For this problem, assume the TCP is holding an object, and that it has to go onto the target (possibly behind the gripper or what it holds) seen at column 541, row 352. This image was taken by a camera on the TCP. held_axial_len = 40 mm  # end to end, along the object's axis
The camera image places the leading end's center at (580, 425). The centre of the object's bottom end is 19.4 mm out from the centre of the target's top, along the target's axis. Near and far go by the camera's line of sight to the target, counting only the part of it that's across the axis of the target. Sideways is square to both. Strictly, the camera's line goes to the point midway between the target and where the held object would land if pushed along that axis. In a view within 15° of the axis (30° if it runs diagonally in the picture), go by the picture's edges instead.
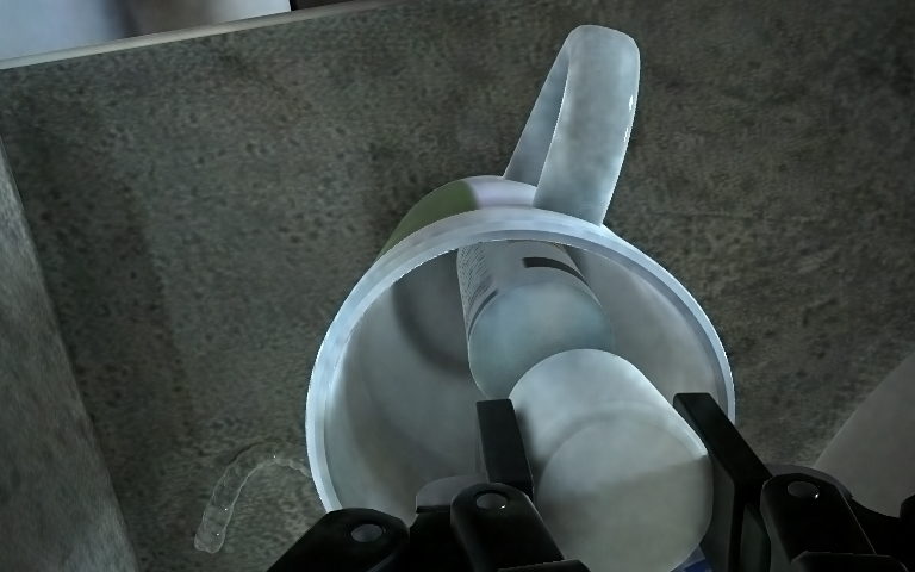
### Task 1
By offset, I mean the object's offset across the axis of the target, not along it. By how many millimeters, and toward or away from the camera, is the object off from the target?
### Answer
10.9 mm away from the camera.
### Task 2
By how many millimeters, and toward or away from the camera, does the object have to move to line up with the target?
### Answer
10.9 mm toward the camera.
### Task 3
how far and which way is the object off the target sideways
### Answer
2.6 mm right
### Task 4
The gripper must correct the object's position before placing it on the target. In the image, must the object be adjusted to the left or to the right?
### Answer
To the left
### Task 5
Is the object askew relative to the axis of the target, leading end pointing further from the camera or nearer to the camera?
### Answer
Further
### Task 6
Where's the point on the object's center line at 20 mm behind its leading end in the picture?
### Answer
(598, 458)
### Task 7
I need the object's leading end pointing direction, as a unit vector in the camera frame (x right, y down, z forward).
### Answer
[-0.02, -0.15, 0.99]
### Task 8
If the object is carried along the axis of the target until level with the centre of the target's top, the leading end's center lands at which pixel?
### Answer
(566, 388)
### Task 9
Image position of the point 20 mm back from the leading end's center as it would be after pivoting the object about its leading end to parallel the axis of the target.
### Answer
(598, 472)
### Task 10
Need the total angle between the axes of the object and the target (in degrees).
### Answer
9
